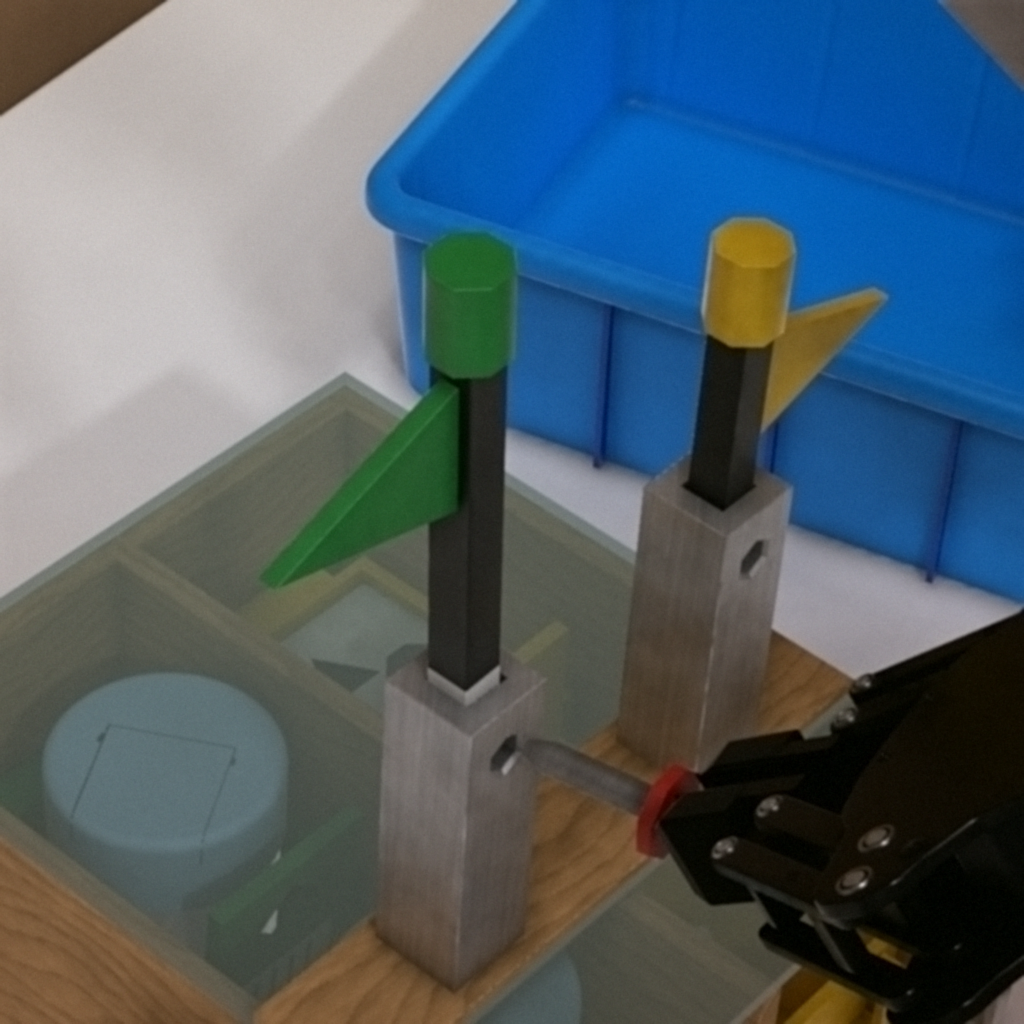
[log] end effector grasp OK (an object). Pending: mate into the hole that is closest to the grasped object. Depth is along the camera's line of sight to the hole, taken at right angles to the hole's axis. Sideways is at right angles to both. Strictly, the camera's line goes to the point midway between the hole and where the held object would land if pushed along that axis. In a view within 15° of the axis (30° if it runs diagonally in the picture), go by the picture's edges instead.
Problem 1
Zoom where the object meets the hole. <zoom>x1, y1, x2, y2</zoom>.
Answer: <zoom>460, 640, 660, 840</zoom>
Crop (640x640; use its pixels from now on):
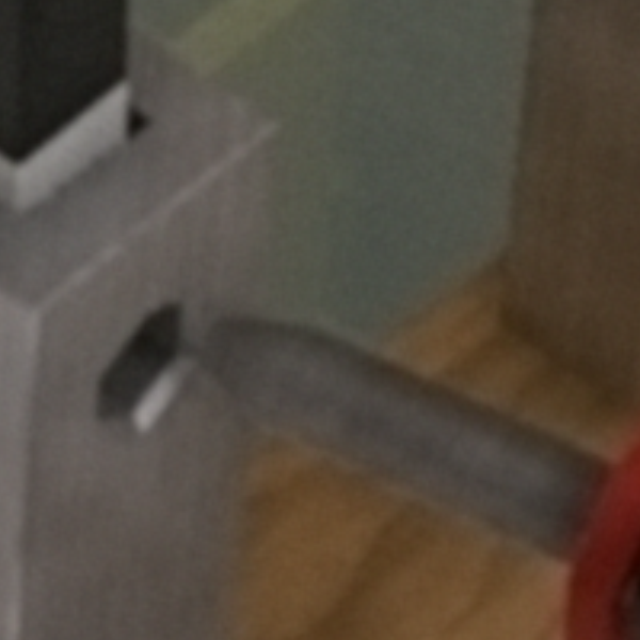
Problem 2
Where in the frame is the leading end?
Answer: (212, 341)
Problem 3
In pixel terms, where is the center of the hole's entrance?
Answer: (146, 369)
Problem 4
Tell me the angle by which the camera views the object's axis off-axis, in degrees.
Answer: 66
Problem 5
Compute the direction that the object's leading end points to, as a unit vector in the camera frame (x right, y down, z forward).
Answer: [-0.83, -0.35, 0.43]
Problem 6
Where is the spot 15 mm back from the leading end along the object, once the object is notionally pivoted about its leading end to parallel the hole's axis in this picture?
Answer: (425, 485)
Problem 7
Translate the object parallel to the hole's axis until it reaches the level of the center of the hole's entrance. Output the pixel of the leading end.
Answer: (146, 297)
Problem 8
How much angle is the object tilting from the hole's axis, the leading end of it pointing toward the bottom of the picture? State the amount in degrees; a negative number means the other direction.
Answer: 9
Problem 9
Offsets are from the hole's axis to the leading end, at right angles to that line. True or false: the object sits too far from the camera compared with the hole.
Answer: False
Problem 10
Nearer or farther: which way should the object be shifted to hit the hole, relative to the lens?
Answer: Farther
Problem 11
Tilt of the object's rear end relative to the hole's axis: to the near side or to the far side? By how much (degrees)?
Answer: 1° to the far side
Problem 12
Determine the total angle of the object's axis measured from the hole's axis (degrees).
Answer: 9
